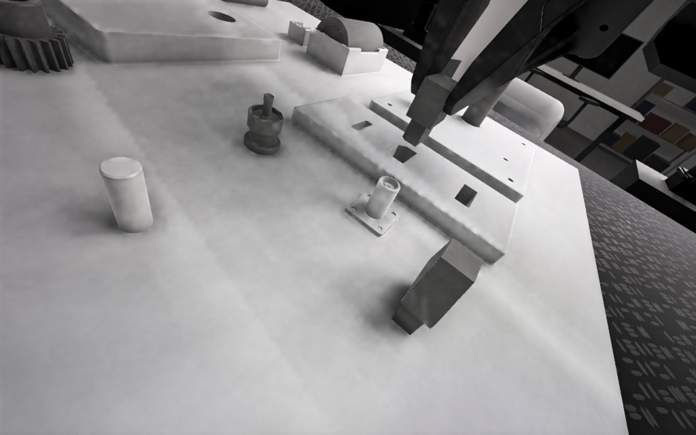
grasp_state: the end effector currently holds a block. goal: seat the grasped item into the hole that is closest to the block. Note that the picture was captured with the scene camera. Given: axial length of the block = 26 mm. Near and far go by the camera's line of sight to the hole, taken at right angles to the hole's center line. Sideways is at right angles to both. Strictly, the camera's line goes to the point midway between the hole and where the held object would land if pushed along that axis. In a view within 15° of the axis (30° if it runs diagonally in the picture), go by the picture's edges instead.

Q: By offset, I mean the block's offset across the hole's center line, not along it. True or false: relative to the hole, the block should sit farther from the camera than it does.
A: True
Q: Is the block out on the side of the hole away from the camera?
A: No
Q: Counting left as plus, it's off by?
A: -1.6 mm
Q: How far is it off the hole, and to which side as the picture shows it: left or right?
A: 1.6 mm to the right
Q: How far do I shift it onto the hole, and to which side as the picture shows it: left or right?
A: 1.6 mm to the left
